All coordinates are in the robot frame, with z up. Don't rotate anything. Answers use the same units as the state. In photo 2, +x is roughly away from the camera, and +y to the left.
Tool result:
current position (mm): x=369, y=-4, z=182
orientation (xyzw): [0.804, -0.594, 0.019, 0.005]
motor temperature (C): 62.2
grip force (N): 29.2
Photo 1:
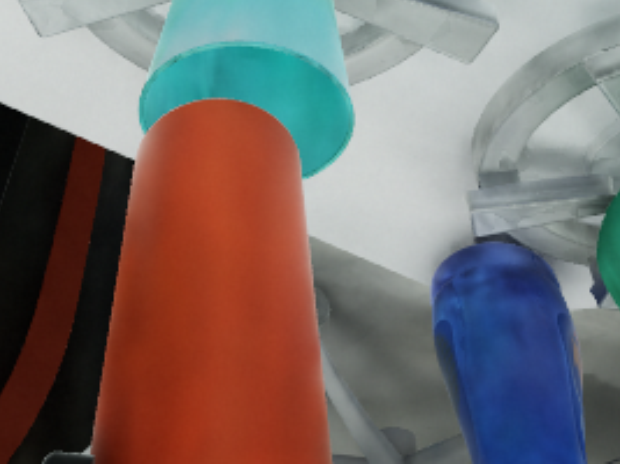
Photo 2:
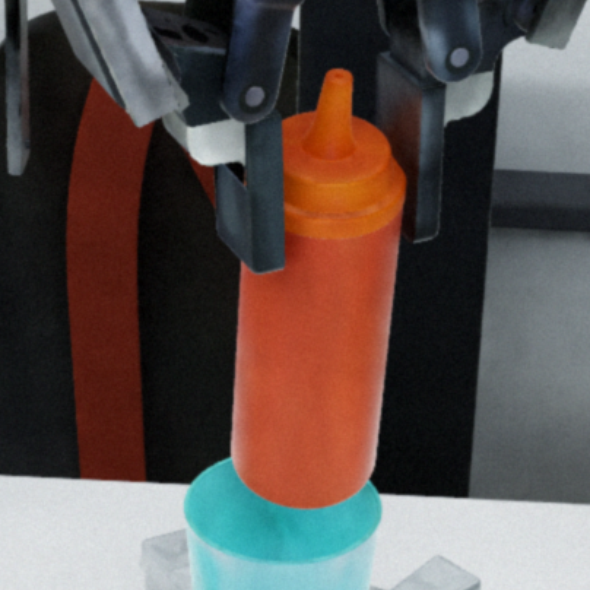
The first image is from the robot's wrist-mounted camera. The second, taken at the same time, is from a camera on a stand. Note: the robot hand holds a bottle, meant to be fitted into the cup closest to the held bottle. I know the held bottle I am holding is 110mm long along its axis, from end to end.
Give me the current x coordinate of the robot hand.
369 mm
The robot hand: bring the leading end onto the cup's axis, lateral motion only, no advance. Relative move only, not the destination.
x=-2, y=5, z=0
